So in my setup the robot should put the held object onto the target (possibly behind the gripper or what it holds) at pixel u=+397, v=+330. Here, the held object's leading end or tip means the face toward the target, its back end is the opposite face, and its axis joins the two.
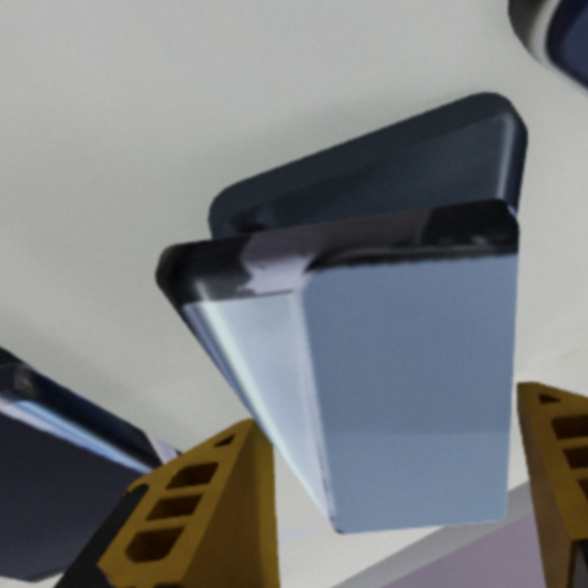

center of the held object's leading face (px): (381, 410)
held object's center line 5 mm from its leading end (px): (382, 425)
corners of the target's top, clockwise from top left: (192, 219), (536, 107), (495, 383), (327, 441)
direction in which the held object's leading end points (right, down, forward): [-0.05, -0.78, 0.62]
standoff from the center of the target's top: 23 mm
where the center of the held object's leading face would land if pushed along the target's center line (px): (358, 343)

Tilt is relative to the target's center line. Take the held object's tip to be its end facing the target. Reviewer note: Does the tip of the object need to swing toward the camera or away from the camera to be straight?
The tip needs to swing 13° toward the camera.

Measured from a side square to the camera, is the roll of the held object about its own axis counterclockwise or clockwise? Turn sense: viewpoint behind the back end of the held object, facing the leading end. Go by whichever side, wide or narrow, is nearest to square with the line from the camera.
counterclockwise

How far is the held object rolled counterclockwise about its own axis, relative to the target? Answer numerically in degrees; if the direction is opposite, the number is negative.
0

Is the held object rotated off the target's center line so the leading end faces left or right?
right
